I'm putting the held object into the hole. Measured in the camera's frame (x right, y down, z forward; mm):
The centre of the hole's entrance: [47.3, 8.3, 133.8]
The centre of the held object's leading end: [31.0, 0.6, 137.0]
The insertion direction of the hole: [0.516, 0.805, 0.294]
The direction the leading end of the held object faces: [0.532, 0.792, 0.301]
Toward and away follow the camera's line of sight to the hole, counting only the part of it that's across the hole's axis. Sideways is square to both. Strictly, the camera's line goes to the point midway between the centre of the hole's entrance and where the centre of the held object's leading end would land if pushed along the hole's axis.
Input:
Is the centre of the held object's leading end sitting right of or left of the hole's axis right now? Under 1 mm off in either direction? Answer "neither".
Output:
Left
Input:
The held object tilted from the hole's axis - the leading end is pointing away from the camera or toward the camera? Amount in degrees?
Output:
0.7 deg away
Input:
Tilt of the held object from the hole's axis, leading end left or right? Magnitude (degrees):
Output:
1.0 deg right
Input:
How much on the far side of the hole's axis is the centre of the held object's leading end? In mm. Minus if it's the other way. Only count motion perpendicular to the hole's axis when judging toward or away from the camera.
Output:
5
